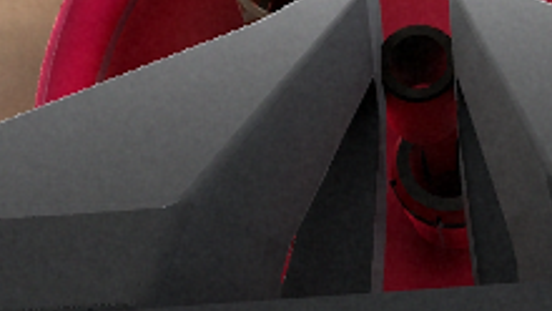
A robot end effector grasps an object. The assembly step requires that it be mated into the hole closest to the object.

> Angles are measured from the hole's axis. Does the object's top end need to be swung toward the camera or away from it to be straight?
The top end needs to be swung away from the camera.

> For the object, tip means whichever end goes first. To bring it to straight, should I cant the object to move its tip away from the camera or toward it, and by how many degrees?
Tip toward the camera, 3°

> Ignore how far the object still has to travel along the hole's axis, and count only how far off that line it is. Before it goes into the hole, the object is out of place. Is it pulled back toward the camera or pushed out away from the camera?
Pushed out

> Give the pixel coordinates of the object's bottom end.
(424, 108)

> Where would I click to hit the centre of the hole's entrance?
(449, 158)

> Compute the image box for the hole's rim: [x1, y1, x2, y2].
[409, 121, 488, 197]

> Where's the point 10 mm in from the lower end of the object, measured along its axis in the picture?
(420, 78)

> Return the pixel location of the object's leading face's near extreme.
(428, 145)

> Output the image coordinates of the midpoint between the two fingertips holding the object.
(415, 13)

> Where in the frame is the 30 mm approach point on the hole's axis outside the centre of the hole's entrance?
(438, 51)

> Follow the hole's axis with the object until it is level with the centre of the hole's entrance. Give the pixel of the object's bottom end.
(427, 128)
